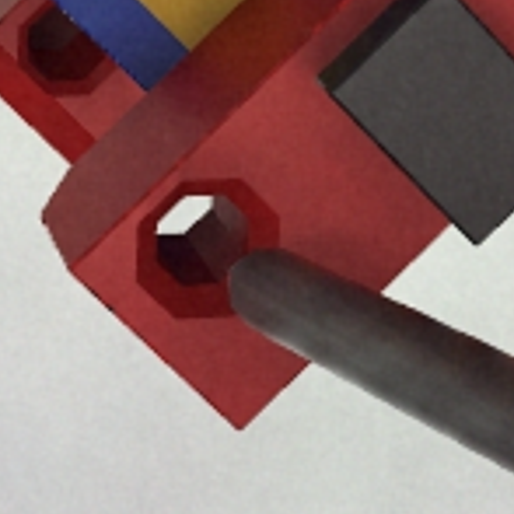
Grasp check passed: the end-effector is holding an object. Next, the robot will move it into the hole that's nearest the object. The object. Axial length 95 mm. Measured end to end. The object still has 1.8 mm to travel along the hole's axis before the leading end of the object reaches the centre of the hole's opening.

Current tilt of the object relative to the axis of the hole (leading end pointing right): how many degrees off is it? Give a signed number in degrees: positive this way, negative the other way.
-10
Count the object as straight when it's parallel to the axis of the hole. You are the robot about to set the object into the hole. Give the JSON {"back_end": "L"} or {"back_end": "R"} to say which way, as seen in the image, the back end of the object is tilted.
{"back_end": "R"}
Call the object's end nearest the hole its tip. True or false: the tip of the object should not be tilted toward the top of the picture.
False
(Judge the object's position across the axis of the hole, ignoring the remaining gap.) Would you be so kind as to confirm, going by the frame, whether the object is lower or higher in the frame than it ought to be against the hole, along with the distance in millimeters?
Lower, 2 mm
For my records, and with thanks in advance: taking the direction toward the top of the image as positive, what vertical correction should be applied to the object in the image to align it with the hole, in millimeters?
+2 mm
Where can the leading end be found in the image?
[240, 274]
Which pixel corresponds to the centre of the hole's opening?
[208, 249]
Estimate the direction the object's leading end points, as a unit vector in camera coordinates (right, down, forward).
[-0.46, -0.07, 0.88]
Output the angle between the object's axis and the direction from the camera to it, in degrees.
27°
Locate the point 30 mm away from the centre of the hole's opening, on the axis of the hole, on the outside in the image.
[314, 404]
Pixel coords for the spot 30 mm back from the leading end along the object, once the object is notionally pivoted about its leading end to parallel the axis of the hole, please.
[352, 434]
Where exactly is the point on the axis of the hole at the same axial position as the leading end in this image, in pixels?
[214, 257]
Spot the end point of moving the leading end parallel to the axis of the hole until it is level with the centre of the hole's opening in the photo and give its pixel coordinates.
[234, 265]
